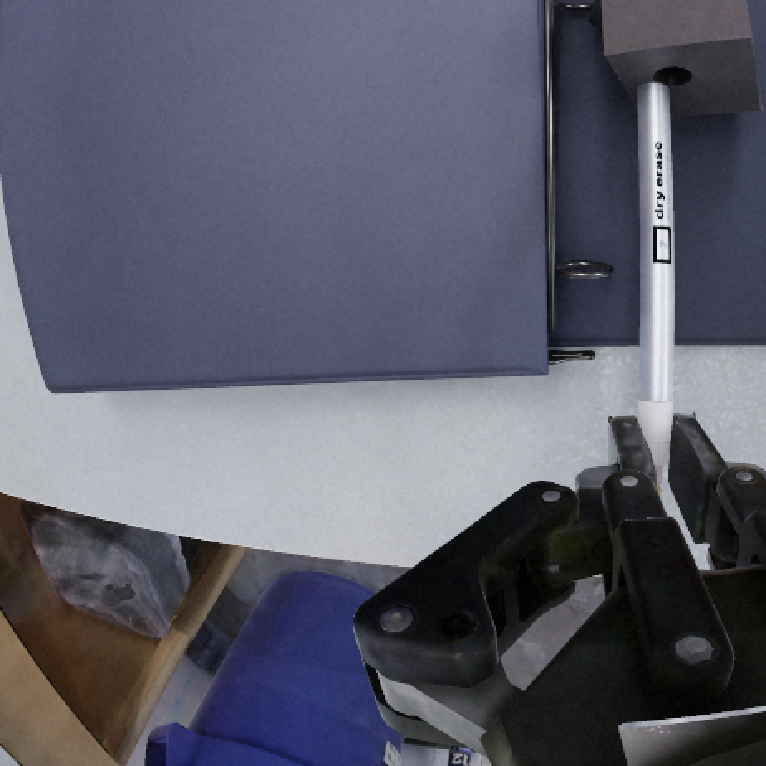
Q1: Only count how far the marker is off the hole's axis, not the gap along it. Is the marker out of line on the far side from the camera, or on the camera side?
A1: On the far side from the camera, 5.7 mm.
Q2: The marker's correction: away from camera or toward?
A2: Toward the camera.
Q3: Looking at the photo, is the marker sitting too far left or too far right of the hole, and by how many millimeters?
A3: Too far left, 6.6 mm
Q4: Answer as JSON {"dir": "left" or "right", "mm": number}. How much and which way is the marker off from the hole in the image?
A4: {"dir": "left", "mm": 6.6}
